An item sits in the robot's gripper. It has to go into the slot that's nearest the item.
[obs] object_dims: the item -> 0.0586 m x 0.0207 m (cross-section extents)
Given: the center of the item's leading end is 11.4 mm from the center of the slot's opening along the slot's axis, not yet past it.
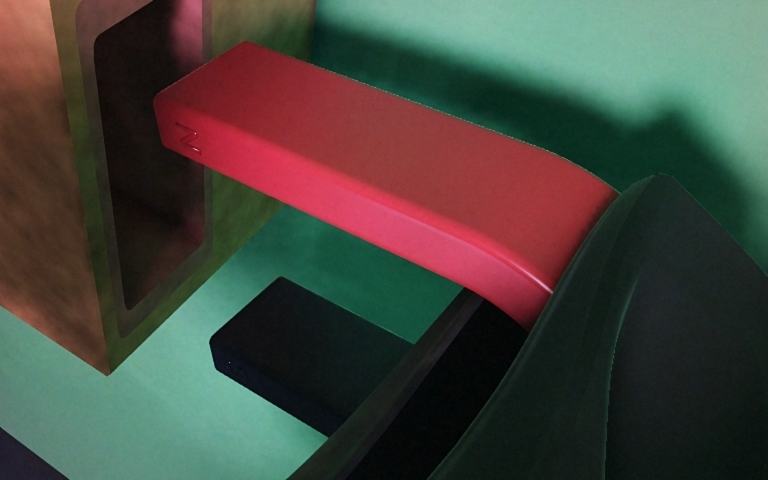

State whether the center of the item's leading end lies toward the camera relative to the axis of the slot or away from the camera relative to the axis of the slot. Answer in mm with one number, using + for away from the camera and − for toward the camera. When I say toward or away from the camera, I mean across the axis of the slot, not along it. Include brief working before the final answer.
Leading end at (227, 218), slot at (159, 160)
Gap along the axis ≈ 11.4 mm
Pushed straight in, it lands at (174, 187)
Its miss has a component of 26.5 px away from the camera
Scale that way ≈ 2.96 px/mm
Offset = 26.5 / 2.96 = 9.0 mm
Answer: 9.0

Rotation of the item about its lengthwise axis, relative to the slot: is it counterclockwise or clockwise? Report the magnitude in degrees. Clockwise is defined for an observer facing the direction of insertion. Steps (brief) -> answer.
Across its leading end, its midline runs from (184, 251) to (267, 187)
Matched to the slot, that would run from (184, 252) to (267, 186)
So it's rolled about 1° clockwise
Answer: Clockwise, 1 deg

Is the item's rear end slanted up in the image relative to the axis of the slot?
Yes

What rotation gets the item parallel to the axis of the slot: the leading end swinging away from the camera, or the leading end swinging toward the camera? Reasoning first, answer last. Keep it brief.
If it were straight, the item would be seen about 66° from end-on
It's seen about 54° from end-on
Its rear end leans 66 - 54 = 12° toward the camera, so its leading end points away from the camera
Answer: Toward

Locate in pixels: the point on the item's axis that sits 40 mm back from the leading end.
(426, 315)

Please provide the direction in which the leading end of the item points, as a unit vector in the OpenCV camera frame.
[-0.81, -0.37, 0.45]

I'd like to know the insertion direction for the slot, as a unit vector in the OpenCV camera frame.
[-0.85, -0.47, 0.25]

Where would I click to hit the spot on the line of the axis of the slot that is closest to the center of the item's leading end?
(215, 192)
